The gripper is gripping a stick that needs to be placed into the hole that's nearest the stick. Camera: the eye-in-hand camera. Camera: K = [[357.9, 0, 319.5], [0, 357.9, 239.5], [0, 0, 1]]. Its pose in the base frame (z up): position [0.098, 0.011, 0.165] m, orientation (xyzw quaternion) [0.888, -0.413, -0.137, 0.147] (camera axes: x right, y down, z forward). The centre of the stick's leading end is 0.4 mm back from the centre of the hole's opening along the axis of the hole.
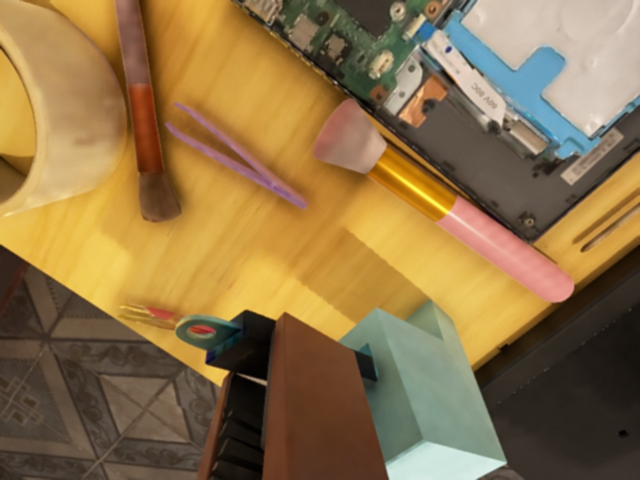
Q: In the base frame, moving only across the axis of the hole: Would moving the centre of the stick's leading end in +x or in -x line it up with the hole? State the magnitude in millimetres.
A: 2.7 mm -x
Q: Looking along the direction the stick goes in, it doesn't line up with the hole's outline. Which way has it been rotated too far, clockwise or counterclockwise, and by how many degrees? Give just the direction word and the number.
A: clockwise 7
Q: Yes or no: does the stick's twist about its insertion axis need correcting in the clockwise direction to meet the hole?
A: No
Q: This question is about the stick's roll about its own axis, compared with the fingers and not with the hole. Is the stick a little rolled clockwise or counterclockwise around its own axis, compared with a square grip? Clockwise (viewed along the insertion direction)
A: clockwise
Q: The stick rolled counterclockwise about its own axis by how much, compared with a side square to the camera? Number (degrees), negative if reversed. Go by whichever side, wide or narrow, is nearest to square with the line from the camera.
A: 36
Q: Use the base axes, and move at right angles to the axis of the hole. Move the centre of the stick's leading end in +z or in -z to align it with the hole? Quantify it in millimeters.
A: 3.4 mm -z
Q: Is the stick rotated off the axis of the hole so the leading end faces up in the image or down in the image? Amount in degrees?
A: 0°
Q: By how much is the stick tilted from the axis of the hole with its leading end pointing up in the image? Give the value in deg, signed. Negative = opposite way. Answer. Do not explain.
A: 0
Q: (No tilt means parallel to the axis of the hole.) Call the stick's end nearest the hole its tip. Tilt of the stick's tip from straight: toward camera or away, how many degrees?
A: Away, 2°
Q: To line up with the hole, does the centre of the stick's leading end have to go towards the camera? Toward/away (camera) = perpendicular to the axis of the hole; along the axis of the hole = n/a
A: no
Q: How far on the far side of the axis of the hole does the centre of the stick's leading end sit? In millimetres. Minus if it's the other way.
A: -4.5
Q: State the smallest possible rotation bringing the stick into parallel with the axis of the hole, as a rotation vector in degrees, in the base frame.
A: [-1, 0, 1]
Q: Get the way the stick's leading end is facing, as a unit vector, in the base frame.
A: [-0.01, -0.92, -0.39]
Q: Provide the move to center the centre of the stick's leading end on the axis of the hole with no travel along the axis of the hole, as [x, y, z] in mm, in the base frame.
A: [-2.7, 1.3, -3.4]
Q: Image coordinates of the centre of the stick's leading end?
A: [358, 379]
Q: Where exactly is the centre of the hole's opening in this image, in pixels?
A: [351, 375]
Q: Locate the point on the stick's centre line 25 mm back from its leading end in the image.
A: [304, 362]
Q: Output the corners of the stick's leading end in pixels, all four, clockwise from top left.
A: [339, 378], [373, 357], [379, 382], [342, 402]
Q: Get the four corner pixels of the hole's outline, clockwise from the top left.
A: [328, 375], [368, 342], [378, 376], [334, 409]
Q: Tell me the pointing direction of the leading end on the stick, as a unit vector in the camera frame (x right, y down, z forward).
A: [0.75, 0.43, 0.50]
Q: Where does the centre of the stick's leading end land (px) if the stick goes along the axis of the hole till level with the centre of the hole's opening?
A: [358, 380]
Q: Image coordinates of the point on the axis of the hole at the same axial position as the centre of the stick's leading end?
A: [350, 375]
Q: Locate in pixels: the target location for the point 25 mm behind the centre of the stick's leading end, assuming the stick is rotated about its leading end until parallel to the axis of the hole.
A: [303, 361]
